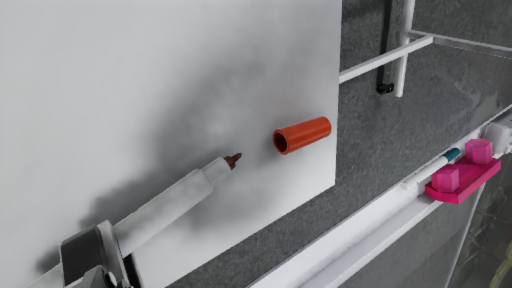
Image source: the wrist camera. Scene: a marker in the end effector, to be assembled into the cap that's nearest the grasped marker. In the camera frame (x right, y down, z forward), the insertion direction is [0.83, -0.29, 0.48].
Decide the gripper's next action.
Swing the marker's back end 15° up in the image and 5° towards the camera, pivoting on its leading end. Shift the marker 0.0018 m down in the image. Then push it straight in.
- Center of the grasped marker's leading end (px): (242, 153)
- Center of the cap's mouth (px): (280, 142)
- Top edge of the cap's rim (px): (276, 133)
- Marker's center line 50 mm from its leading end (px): (166, 207)
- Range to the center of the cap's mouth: 20.2 cm
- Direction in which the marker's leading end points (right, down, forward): [0.74, -0.54, 0.40]
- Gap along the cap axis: 0.0266 m
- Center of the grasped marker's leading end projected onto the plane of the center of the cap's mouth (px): (279, 139)
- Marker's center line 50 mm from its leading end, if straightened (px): (155, 184)
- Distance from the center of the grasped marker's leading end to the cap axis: 0.0018 m
